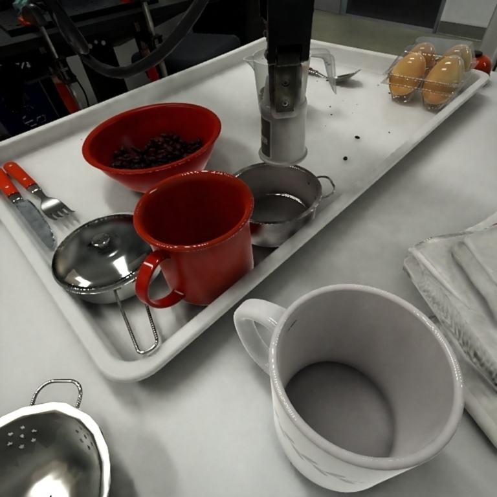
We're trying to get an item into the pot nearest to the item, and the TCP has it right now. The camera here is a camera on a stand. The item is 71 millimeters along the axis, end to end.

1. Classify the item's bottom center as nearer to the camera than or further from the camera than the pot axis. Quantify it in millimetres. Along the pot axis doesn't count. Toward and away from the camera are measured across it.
18 mm further
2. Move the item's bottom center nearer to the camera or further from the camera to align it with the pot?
nearer
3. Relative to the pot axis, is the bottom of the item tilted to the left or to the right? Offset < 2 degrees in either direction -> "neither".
neither
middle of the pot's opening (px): [271, 189]
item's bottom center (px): [282, 153]
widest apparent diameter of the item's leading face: 49 px
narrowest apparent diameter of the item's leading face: 27 px
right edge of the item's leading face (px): [307, 152]
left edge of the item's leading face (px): [258, 154]
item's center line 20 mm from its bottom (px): [283, 134]
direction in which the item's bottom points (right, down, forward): [0.07, 0.66, 0.75]
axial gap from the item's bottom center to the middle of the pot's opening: 28 mm
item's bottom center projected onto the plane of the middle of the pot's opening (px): [282, 178]
